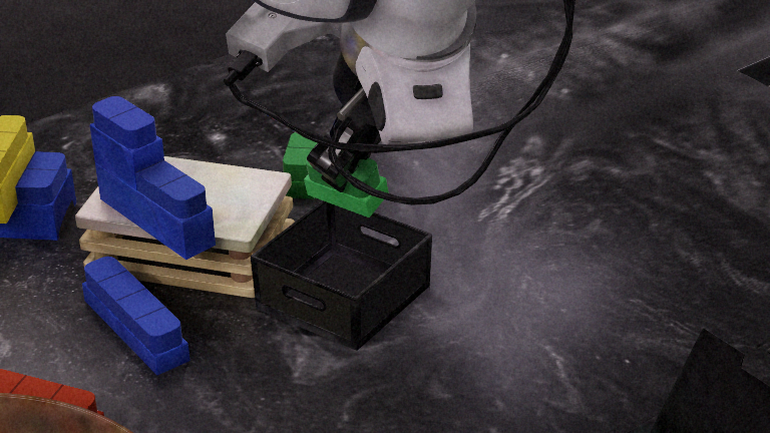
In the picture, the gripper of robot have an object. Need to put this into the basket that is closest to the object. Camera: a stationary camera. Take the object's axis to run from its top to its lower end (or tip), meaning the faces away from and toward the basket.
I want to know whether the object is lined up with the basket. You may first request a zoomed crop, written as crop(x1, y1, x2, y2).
crop(200, 80, 550, 430)
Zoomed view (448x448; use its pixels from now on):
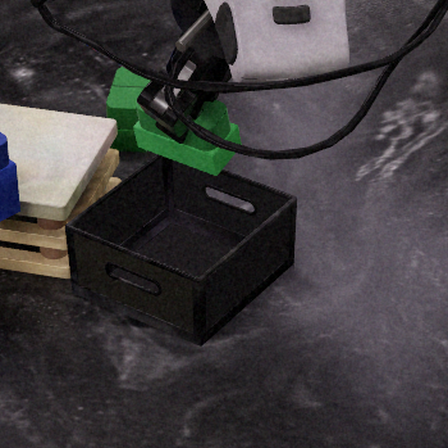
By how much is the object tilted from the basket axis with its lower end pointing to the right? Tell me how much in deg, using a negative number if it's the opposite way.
8
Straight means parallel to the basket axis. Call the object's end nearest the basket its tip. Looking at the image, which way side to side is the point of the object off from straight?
Right
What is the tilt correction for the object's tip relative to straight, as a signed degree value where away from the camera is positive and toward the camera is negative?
-12°
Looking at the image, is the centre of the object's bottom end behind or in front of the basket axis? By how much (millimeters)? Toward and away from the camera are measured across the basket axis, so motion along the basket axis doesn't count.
Behind, 20.5 mm
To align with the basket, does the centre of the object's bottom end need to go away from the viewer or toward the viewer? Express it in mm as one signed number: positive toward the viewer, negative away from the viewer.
20.5
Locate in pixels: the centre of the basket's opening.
[182, 211]
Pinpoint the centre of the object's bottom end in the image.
[189, 146]
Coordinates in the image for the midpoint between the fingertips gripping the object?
[183, 116]
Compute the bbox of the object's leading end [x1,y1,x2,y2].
[137, 116, 242, 176]
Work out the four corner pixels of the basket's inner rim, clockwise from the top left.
[69, 225], [165, 149], [292, 197], [200, 278]
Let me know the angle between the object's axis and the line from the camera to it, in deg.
45 degrees
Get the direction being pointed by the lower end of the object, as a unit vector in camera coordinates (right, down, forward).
[0.14, 0.69, 0.71]
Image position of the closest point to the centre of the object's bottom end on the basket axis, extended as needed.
[180, 164]
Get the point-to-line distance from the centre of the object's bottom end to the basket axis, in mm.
21.5 mm
